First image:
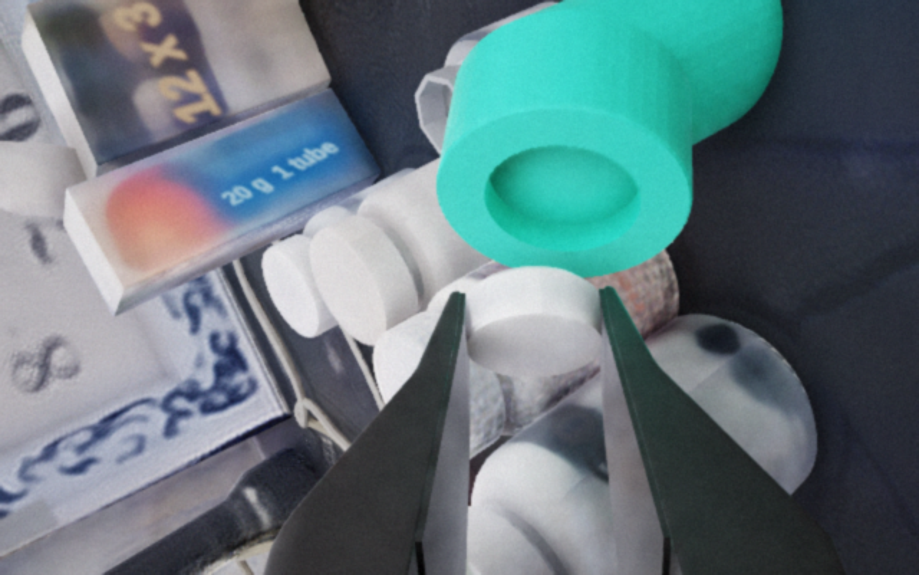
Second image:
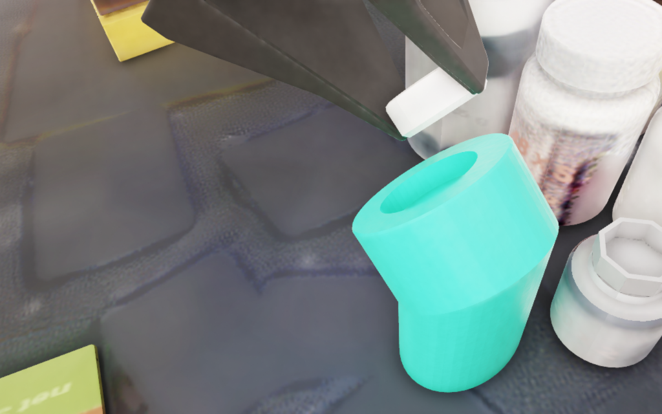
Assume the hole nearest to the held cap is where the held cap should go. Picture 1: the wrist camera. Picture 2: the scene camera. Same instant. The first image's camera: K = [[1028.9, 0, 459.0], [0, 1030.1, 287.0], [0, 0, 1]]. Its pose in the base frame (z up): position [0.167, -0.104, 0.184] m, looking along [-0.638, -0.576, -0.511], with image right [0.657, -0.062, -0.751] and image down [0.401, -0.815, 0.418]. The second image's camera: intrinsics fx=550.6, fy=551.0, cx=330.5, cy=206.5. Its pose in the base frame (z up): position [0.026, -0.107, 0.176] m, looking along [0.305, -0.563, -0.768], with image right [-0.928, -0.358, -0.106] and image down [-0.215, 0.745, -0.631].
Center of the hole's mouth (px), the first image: (561, 201)
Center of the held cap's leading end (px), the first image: (531, 298)
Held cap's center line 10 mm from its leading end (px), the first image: (533, 343)
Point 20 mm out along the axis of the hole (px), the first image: (553, 285)
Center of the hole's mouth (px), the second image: (427, 181)
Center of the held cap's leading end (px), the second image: (446, 113)
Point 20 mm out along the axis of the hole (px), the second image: (389, 118)
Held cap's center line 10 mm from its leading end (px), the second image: (427, 83)
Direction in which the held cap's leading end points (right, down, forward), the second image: [0.54, 0.84, 0.04]
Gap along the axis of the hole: 11 mm
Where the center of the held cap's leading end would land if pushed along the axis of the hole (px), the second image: (466, 148)
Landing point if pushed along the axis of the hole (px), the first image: (536, 253)
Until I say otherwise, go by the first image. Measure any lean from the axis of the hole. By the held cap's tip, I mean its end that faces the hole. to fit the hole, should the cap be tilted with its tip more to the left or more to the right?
right
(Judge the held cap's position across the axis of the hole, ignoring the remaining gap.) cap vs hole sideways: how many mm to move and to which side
4 mm, right
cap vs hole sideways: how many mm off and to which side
4 mm, left
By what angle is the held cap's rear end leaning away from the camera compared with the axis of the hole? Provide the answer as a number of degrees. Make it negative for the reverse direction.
6
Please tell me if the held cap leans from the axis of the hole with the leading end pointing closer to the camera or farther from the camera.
Closer
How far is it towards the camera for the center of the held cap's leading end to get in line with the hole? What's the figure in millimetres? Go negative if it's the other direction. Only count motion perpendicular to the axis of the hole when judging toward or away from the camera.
16
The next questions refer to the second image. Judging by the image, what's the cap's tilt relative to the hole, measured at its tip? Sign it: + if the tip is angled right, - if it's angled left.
2°
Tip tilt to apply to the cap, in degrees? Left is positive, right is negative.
+2°
